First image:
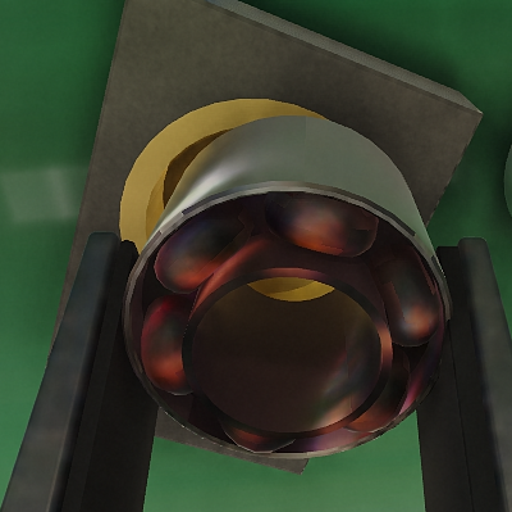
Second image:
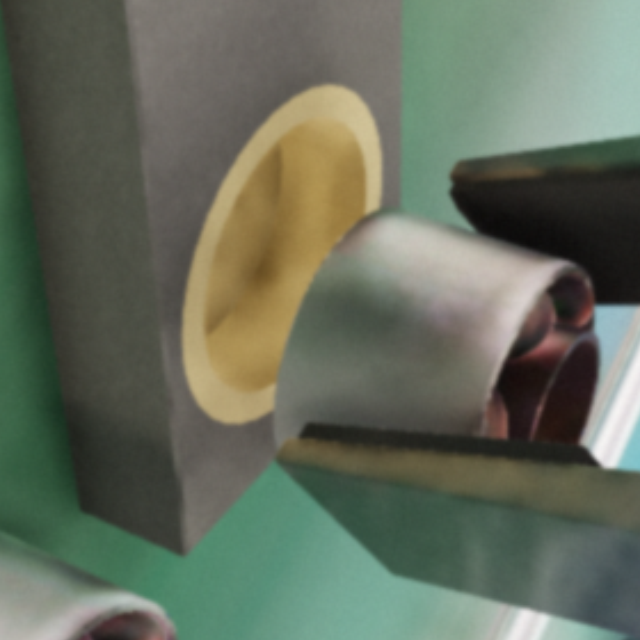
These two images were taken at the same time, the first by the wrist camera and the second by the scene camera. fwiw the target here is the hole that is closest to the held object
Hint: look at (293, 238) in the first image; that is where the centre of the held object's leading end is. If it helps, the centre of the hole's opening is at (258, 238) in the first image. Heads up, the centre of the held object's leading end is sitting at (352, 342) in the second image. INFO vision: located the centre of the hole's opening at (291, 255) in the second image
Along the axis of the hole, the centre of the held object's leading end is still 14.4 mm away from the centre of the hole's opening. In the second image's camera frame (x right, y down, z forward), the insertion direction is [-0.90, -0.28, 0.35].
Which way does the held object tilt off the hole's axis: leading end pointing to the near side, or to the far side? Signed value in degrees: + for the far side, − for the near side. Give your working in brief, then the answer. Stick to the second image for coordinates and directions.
If it were straight, the held object would be seen about 66° from end-on
It's seen about 65° from end-on
Its back end leans 66 - 65 = 1° to the near side, so its leading end points to the far side
Answer: 1
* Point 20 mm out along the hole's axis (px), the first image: (251, 284)
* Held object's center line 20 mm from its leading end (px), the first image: (291, 294)
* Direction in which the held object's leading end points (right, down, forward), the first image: [-0.02, -0.48, 0.88]
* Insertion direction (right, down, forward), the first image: [-0.02, -0.47, 0.88]
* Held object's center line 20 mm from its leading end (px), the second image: (463, 382)
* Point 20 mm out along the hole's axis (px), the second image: (399, 293)
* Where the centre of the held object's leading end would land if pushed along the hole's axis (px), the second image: (276, 314)
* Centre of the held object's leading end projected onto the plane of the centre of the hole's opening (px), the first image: (295, 209)
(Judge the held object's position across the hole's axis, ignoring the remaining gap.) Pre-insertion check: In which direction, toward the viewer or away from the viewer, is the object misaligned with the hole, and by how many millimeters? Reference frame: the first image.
Toward the viewer, 7.3 mm
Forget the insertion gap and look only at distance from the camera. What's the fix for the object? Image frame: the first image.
Move it away from the camera.
